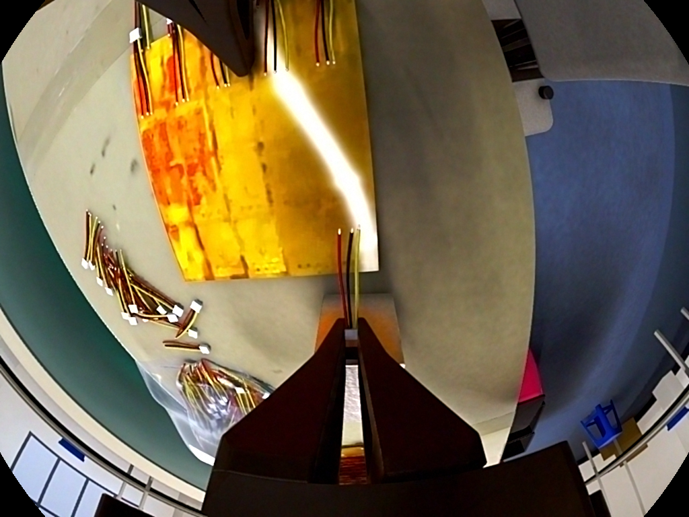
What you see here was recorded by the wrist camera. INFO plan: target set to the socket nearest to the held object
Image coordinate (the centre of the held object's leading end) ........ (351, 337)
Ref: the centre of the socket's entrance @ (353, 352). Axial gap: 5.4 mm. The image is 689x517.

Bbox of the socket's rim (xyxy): [341, 347, 365, 358]
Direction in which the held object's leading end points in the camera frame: [0.04, 0.87, 0.49]
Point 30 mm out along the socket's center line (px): (351, 298)
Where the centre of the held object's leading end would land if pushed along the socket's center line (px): (351, 346)

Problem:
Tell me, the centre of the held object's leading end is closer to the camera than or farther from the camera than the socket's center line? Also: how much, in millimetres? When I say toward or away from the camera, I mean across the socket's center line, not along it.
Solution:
4.0 mm farther

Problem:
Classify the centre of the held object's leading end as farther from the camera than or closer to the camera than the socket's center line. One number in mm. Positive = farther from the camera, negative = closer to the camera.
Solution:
4.0

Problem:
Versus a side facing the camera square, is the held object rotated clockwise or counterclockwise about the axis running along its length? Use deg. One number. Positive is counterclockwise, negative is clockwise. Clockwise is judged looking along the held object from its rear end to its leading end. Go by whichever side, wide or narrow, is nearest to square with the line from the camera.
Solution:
-1.8

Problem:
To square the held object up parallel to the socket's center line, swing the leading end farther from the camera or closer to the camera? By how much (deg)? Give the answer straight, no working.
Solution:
0.9 degrees closer

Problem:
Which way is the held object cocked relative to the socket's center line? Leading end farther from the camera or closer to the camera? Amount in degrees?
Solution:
0.9 degrees farther
